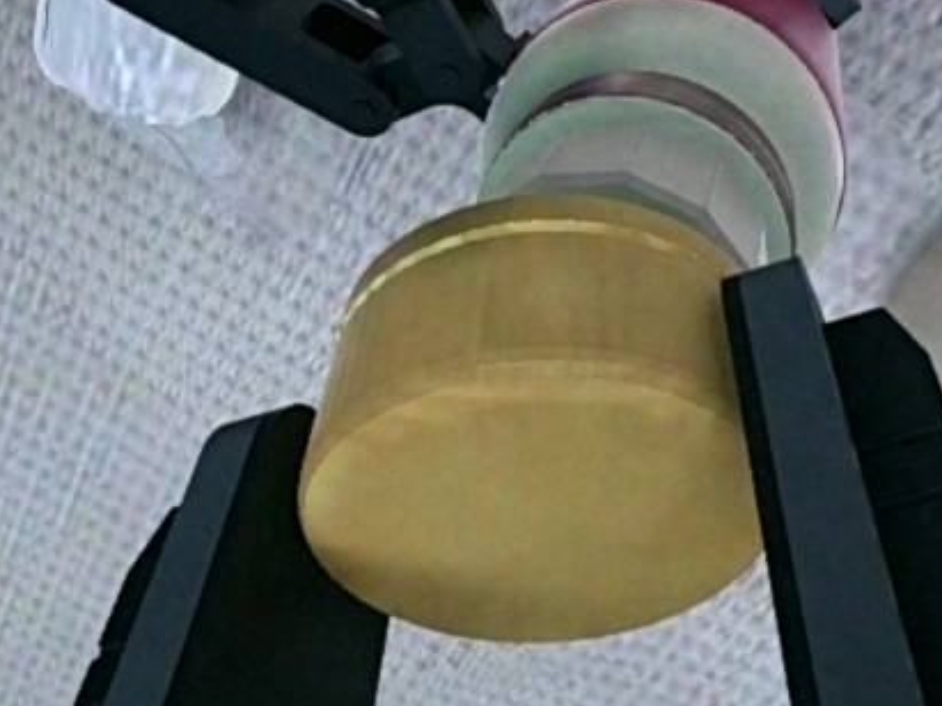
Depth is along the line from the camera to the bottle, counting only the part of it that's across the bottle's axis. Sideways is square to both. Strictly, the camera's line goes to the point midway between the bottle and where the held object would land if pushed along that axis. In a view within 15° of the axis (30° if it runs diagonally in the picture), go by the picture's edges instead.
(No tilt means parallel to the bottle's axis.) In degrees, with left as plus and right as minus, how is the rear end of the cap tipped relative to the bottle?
-16°
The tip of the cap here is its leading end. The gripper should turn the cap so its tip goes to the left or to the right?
So the tip goes to the right.
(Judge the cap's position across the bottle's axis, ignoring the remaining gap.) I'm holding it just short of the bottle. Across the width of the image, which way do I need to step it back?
To the right.
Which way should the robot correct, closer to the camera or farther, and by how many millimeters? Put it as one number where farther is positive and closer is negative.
+1 mm
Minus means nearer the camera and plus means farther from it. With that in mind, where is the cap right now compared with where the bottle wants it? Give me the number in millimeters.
-1 mm
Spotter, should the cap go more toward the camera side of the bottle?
No
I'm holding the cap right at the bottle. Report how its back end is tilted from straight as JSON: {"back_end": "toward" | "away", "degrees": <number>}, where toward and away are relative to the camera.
{"back_end": "away", "degrees": 10}
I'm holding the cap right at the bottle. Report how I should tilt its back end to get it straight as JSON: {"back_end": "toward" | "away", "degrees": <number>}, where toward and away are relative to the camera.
{"back_end": "toward", "degrees": 10}
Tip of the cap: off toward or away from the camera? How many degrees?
Toward, 10°
